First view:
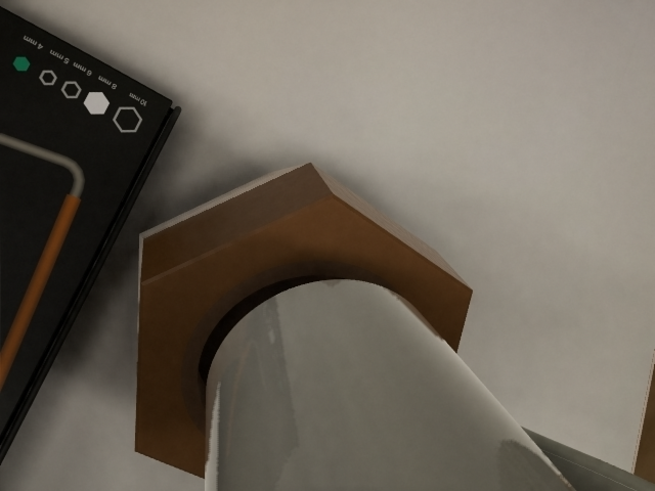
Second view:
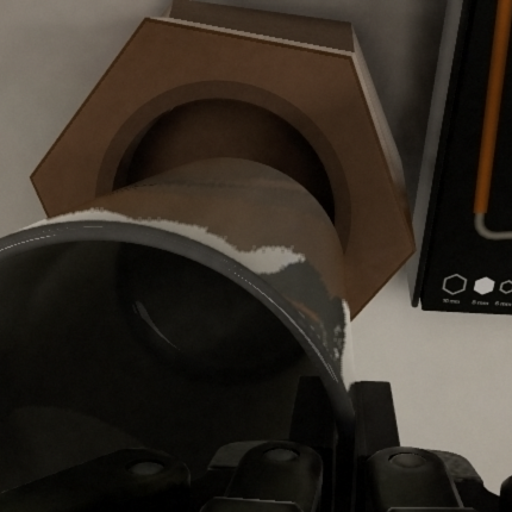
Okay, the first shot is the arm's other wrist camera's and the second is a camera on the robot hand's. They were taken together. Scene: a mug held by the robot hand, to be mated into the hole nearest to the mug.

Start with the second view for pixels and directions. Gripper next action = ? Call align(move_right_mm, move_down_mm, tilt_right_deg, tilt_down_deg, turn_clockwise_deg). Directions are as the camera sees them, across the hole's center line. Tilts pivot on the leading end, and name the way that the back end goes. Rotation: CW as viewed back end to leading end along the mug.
align(-6.2, -12.8, 0, 0, 0)
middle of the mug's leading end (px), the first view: (325, 383)
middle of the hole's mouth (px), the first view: (306, 370)
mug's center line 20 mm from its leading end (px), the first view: (342, 428)
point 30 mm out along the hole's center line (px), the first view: (326, 428)
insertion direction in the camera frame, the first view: [-0.23, -0.40, 0.89]
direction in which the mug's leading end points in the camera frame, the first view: [-0.23, -0.41, 0.88]
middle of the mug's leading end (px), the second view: (229, 274)
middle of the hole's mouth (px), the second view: (222, 214)
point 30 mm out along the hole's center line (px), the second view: (205, 234)
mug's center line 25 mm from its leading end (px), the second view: (215, 297)
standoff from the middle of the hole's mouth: 27 mm
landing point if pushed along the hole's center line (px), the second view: (242, 253)
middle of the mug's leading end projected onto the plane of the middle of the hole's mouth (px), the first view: (307, 335)
